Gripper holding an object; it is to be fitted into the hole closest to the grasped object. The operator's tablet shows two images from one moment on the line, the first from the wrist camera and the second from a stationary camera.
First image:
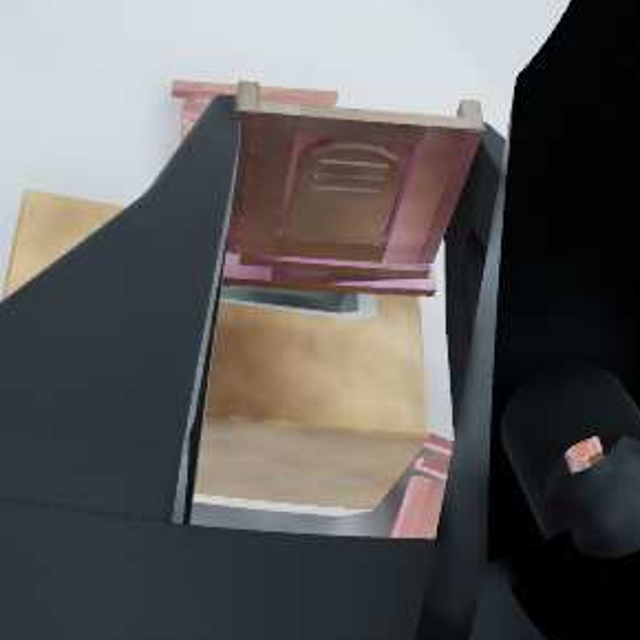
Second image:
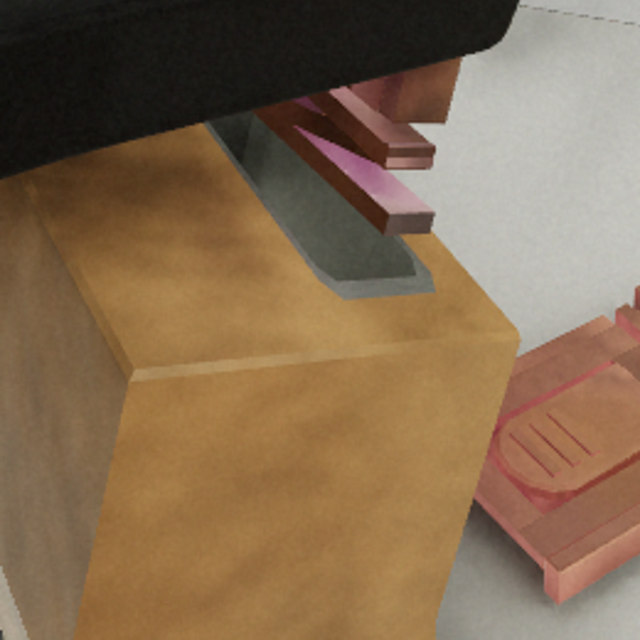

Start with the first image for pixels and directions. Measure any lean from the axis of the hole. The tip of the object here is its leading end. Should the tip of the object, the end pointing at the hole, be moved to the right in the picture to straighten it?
No
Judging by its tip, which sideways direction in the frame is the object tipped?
Right
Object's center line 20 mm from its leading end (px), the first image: (340, 191)
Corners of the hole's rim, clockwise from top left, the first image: (113, 227), (357, 264), (358, 315), (105, 279)
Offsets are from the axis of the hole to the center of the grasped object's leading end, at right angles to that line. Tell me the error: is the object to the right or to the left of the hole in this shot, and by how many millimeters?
To the right, 11.1 millimeters
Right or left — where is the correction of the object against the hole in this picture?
Left
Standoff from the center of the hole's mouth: 8.0 mm
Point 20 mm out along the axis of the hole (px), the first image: (260, 194)
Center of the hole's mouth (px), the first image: (235, 273)
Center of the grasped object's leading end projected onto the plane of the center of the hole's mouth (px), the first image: (305, 307)
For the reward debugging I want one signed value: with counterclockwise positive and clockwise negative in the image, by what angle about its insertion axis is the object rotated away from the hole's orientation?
1.7°
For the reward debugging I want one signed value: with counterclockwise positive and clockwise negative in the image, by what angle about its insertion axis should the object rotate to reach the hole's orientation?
-1.7°
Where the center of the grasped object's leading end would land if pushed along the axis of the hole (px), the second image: (294, 233)
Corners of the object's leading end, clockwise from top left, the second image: (215, 78), (258, 79), (429, 233), (382, 235)
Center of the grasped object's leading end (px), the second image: (314, 150)
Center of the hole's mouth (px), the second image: (295, 173)
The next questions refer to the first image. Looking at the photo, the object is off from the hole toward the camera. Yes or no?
Yes
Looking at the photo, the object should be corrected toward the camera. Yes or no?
No
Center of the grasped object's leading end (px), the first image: (317, 279)
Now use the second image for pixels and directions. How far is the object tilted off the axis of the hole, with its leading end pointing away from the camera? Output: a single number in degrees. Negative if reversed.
-4.9
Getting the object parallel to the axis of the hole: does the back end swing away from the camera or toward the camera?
Toward
